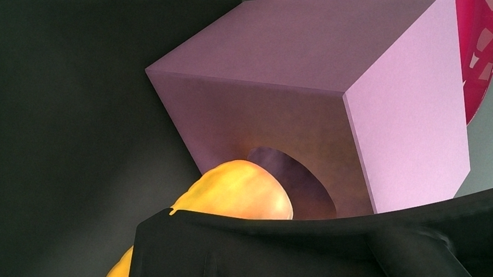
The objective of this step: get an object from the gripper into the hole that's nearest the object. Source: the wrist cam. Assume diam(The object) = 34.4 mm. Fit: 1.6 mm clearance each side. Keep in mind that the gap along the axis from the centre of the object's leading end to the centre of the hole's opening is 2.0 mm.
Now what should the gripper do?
Tilt the object's back end 13° toward the viewer, pivoting on its leading end. Shift the object 6.7 mm to the right and 1.8 mm away from the viewer. Then push it straight in.
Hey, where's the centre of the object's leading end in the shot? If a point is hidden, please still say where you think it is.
(272, 178)
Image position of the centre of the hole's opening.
(289, 190)
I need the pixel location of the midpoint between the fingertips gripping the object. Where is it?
(179, 241)
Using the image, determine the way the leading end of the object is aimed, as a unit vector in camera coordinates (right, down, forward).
[0.69, -0.67, 0.26]
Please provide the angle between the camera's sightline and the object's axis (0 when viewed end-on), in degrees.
76°
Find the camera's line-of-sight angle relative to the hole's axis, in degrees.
63°
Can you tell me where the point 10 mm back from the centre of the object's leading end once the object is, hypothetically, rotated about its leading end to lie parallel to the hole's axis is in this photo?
(253, 198)
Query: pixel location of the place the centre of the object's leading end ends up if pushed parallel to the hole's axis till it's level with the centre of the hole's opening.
(276, 174)
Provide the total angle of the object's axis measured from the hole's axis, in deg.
13°
